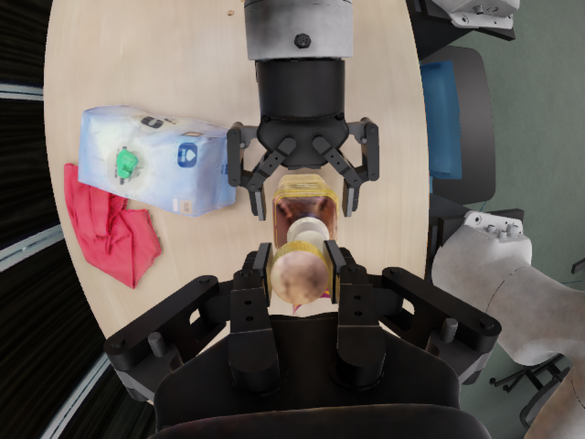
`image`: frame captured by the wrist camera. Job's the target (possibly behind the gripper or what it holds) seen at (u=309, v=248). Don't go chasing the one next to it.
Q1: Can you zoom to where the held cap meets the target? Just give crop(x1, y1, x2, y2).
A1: crop(240, 210, 360, 330)
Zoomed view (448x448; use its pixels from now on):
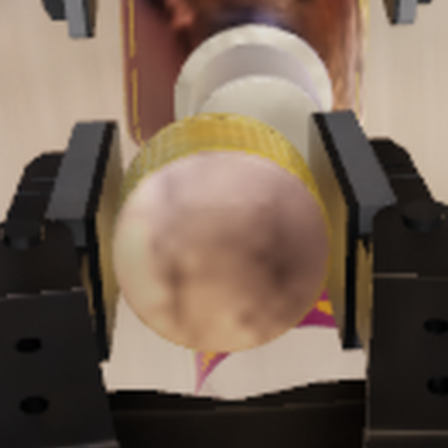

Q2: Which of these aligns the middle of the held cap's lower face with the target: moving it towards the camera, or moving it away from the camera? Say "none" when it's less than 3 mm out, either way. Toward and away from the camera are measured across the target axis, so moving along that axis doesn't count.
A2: none

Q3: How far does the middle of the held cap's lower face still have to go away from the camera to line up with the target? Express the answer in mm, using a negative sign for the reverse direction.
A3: -2.2

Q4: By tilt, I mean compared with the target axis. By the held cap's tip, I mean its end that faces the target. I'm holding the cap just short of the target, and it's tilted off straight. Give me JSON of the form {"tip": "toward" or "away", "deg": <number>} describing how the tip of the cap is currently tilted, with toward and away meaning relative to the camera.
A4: {"tip": "away", "deg": 9}

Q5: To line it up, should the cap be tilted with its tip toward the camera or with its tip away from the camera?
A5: Tilt it 9° with its tip toward the camera.

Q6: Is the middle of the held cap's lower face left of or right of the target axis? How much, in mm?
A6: 8.1 mm left

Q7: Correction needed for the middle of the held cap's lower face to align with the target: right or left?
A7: right
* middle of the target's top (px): (259, 143)
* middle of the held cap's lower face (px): (218, 209)
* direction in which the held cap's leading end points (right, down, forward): [0.00, -0.12, 0.99]
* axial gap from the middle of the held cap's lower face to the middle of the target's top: 21.0 mm
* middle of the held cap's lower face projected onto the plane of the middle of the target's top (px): (216, 158)
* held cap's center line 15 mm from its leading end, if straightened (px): (220, 253)
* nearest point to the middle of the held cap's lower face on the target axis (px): (267, 192)
